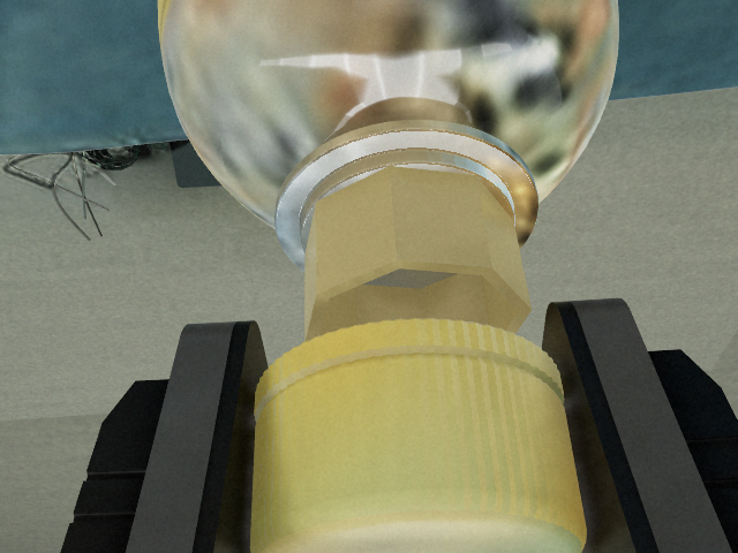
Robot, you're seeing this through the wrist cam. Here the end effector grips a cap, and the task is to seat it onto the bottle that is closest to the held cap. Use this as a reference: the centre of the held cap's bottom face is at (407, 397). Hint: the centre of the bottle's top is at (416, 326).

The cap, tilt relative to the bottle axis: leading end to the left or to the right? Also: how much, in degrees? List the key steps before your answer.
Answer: Leading end at (407, 397)
10 mm back along its center line: (413, 493)
If it were straight, that would be at (415, 493)
The difference has a component of 1.3 px to the left
At about 10.59 px/mm, that's 1.3 / 10.59 = 0.1 mm
Its tail end leans asin(0.1 / 10) = 1° that way, so its leading end points to the right
Final answer: Right, 1°

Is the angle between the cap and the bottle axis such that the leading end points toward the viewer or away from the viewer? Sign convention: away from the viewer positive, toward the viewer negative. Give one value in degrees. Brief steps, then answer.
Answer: Leading end at (407, 397)
10 mm back along its center line: (413, 493)
If it were straight, that would be at (415, 493)
The difference has a component of 0.0 px away from the viewer
At about 3.65 px/mm, that's 0.0 / 3.65 = 0.0 mm
Its tail end leans asin(0.0 / 10) = 0° that way
Final answer: 0

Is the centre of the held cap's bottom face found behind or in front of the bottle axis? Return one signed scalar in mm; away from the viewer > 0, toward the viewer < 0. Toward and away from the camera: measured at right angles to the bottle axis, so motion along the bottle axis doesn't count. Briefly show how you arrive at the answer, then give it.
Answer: Leading end at (407, 397), bottle at (416, 326)
Gap along the axis ≈ 9.5 mm
Pushed straight on, it lands at (401, 319)
Its miss has a component of 8.8 px toward the viewer
Scale that way ≈ 4.78 px/mm
Offset = 8.8 / 4.78 = 1.8 mm
Final answer: -1.8
